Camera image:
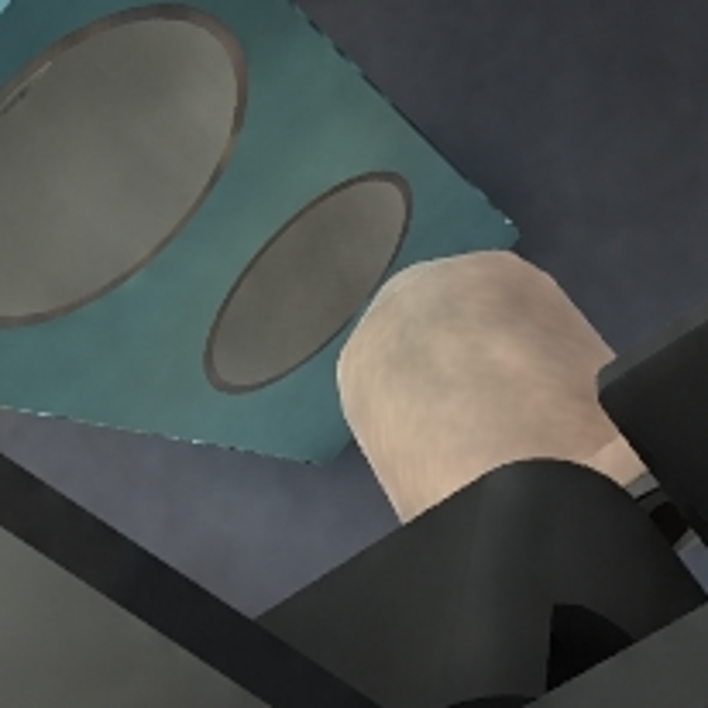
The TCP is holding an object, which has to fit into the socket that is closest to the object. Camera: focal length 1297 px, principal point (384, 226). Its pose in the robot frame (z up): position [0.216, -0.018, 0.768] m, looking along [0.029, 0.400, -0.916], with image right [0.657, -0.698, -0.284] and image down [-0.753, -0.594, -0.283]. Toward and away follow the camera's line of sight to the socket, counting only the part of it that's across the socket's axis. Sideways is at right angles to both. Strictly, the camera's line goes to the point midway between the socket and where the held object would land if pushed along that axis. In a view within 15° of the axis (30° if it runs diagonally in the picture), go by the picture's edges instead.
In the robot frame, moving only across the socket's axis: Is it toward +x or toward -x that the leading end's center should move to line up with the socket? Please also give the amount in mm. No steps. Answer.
7.8 mm -x
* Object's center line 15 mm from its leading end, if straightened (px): (493, 362)
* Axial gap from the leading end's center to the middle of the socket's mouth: 9.6 mm
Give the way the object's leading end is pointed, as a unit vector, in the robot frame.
[0.23, 0.97, -0.11]
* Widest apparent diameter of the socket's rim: 258 px
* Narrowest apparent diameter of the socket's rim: 106 px
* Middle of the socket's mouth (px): (313, 285)
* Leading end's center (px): (407, 286)
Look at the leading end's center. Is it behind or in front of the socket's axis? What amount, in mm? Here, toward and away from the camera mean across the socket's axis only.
0.6 mm behind
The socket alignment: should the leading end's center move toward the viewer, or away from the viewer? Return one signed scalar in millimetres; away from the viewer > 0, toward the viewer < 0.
-0.6
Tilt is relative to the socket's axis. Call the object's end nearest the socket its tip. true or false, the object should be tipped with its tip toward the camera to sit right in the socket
true
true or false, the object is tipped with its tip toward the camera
false
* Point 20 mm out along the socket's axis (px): (423, 385)
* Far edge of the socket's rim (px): (351, 315)
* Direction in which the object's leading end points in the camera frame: [-0.49, -0.72, 0.49]
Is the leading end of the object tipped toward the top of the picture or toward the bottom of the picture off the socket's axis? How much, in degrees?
13 deg up
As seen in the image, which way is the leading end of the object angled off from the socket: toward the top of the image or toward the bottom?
top
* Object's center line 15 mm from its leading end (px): (469, 378)
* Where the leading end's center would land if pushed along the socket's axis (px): (355, 241)
